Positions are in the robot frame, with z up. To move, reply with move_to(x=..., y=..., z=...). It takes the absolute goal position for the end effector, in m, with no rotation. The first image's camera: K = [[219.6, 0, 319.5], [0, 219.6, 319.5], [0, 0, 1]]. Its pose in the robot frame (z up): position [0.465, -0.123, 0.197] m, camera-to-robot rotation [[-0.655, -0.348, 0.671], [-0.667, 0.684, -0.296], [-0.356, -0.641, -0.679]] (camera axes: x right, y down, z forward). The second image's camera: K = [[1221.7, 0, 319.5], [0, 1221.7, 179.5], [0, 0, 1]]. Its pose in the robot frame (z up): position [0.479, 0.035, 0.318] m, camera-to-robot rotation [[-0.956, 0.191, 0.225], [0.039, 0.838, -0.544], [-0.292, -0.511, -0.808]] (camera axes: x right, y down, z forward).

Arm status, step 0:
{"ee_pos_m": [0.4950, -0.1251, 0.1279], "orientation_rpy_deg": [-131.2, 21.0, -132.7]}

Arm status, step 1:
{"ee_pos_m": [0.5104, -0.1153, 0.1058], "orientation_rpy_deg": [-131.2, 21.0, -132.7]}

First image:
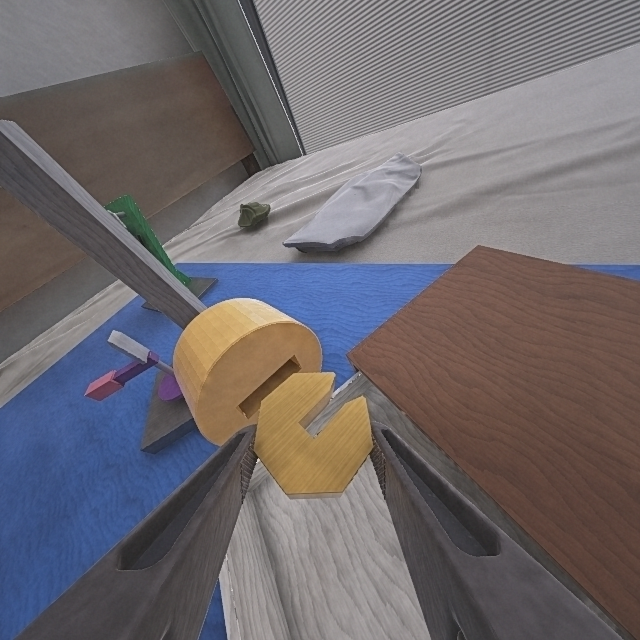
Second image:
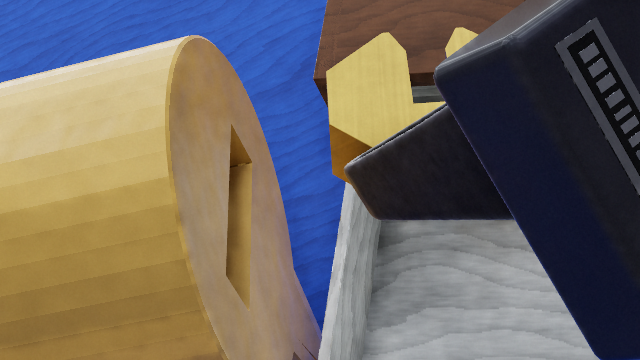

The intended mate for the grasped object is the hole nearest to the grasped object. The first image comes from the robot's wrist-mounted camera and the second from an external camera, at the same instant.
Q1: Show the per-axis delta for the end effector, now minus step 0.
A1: [0.0154, 0.0098, -0.0221]

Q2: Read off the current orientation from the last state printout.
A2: [-131.2, 21.0, -132.7]

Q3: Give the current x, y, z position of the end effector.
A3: [0.5104, -0.1153, 0.1058]

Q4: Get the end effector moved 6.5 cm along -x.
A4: move_to(x=0.4454, y=-0.1153, z=0.1058)

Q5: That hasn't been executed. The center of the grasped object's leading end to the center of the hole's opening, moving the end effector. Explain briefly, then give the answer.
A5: Now at [0.5104, -0.1153, 0.1058]
Move by [0.0296, 0.0021, -0.0254]
x: 0.5104 + 0.0296 = 0.5400
y: -0.1153 + 0.0021 = -0.1132
z: 0.1058 - 0.0254 = 0.0804
Answer: move_to(x=0.5400, y=-0.1132, z=0.0804)
